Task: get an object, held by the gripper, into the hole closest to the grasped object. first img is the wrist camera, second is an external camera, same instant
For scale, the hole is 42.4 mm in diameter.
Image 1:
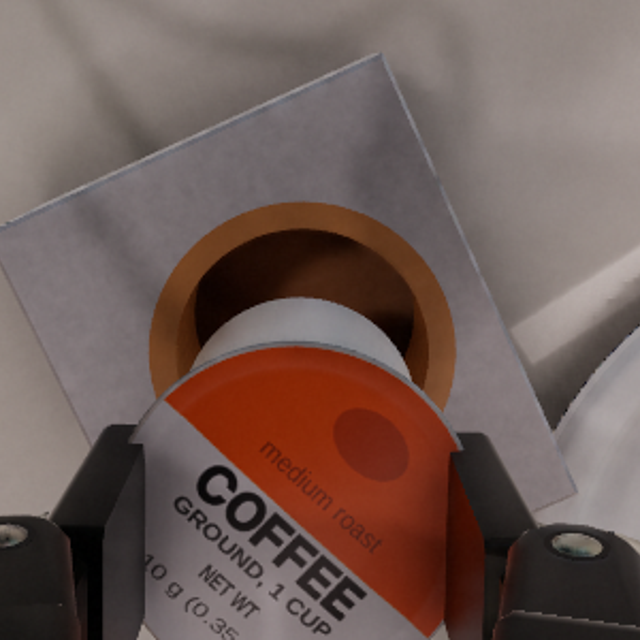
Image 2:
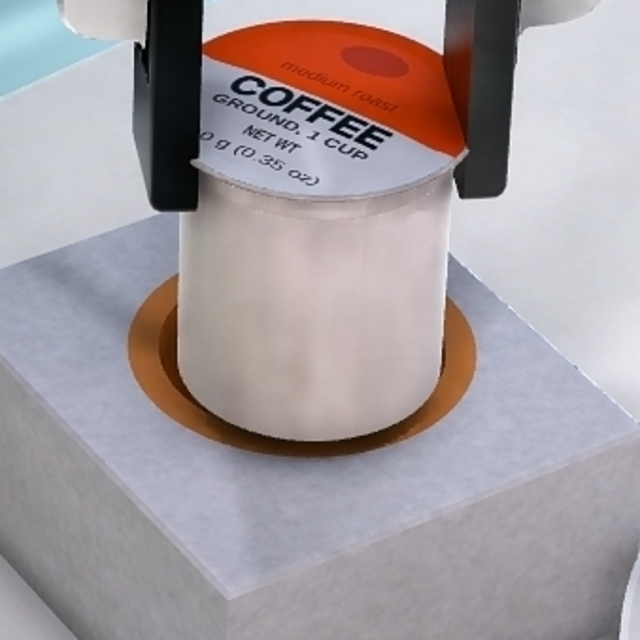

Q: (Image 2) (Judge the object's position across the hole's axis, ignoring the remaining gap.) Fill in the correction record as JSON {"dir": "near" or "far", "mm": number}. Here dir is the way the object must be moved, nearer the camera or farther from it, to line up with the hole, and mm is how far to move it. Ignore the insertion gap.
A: {"dir": "far", "mm": 8.5}
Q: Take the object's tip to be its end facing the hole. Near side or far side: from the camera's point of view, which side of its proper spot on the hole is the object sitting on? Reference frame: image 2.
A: Near side
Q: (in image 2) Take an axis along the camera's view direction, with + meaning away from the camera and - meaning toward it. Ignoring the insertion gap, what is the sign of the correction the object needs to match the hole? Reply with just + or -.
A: +
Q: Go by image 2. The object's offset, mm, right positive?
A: 1.1 mm
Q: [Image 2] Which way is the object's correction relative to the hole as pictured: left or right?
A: Left
